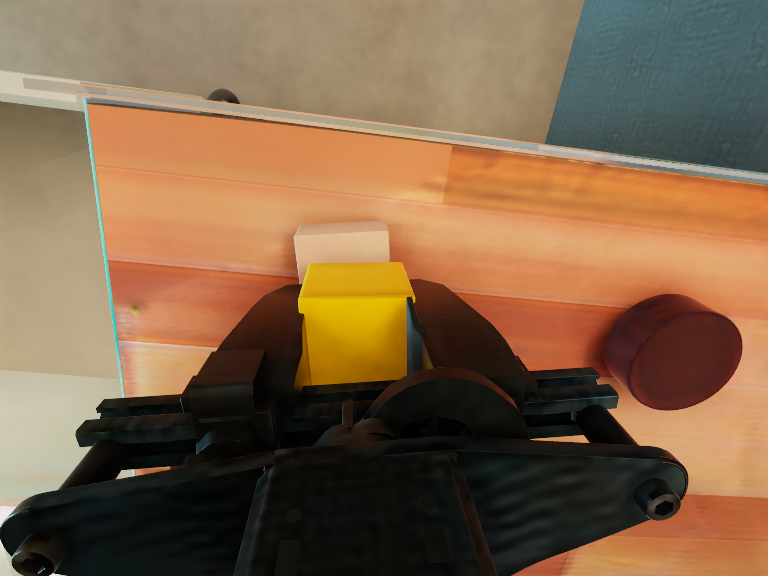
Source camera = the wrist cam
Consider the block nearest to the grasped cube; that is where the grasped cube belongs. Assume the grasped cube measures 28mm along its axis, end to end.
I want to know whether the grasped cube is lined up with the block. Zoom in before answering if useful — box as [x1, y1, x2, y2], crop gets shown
[260, 200, 490, 430]
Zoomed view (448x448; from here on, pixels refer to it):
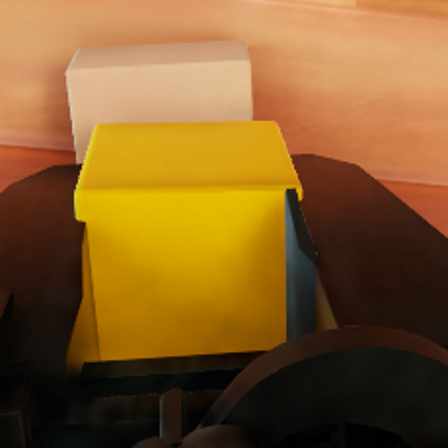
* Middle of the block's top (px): (165, 151)
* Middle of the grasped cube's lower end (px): (188, 204)
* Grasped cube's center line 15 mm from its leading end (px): (189, 245)
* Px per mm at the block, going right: 6.3
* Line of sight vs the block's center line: 21°
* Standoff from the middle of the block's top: 0.20 cm
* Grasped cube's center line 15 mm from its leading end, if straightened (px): (187, 247)
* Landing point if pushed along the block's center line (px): (188, 198)
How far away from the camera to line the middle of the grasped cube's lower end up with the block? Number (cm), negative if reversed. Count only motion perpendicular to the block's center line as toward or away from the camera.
-0.80
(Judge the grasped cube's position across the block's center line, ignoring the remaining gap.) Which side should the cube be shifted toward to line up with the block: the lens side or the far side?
the lens side
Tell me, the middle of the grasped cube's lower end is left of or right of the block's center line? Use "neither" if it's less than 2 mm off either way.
Right
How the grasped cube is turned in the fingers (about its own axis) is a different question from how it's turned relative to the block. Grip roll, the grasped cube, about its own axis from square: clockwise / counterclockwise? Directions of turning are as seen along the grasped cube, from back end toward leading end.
Clockwise
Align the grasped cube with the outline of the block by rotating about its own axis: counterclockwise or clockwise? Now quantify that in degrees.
Counterclockwise, 3°
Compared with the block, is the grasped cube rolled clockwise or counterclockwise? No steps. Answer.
Clockwise
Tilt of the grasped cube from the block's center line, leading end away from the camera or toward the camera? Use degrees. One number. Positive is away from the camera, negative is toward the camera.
+1
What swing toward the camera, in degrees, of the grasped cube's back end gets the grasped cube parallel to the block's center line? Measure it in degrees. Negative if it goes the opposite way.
-1
